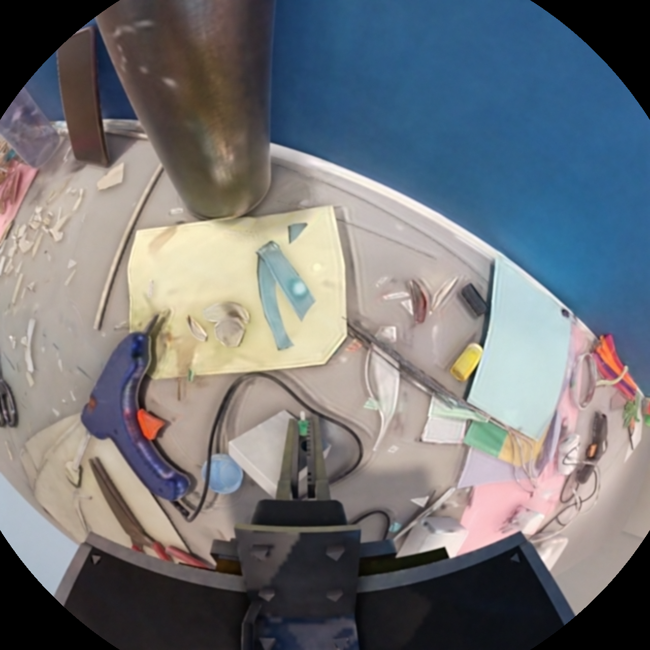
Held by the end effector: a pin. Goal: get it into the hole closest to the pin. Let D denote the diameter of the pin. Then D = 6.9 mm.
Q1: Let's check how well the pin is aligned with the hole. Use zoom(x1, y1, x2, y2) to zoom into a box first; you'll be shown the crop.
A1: zoom(260, 380, 360, 480)
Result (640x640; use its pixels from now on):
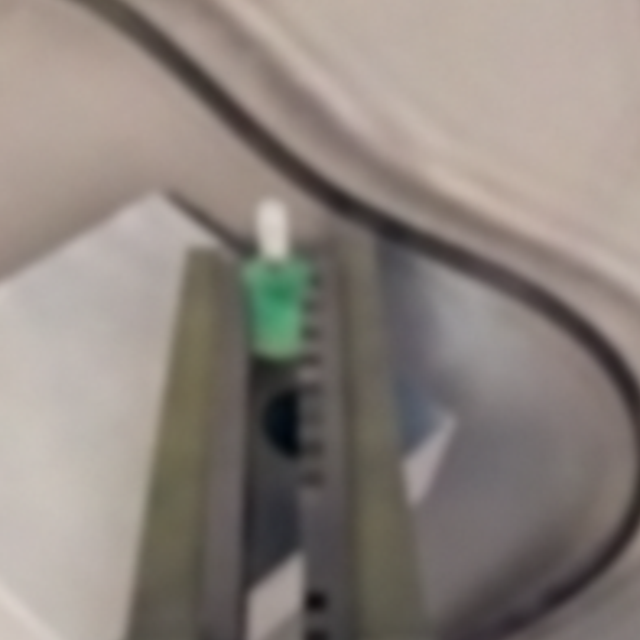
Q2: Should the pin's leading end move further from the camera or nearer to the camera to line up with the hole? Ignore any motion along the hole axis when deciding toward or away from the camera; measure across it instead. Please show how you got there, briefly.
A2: Leading end at (282, 339), hole at (310, 426)
Gap along the axis ≈ 10.9 mm
Pushed straight in, it lands at (263, 404)
Its miss has a component of 7.5 px further from the camera
Scale that way ≈ 7.2 px/mm
Offset = 7.5 / 7.2 = 1.0 mm
Final answer: nearer
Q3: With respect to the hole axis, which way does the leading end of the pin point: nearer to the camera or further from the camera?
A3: nearer
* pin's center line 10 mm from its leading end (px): (275, 260)
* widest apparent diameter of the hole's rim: 81 px
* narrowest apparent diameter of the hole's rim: 60 px
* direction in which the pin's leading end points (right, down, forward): [0.02, 0.96, 0.27]
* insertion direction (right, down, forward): [-0.23, 0.88, 0.41]
